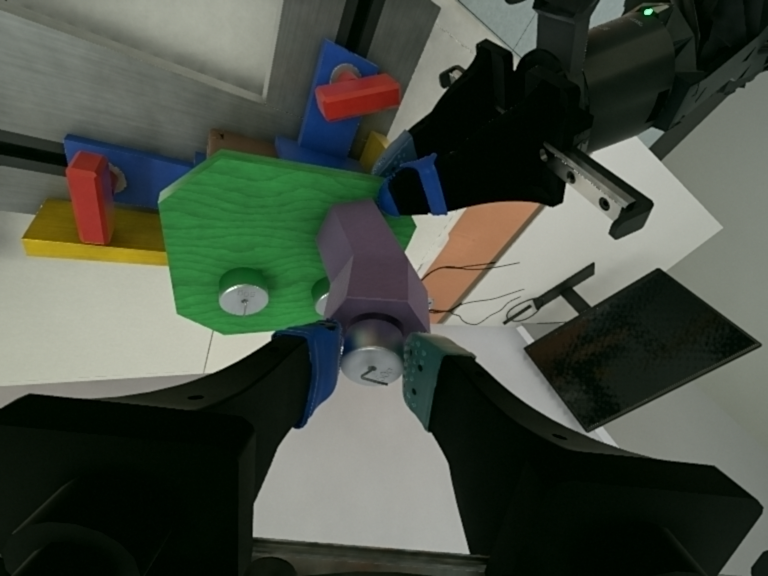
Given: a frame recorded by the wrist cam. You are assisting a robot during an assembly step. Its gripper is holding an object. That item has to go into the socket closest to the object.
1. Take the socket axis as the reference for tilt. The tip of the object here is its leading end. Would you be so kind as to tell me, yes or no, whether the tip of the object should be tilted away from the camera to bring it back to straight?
No
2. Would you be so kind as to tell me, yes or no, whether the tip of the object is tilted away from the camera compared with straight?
Yes
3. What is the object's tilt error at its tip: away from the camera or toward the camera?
The tip is off by 8° away from the camera.
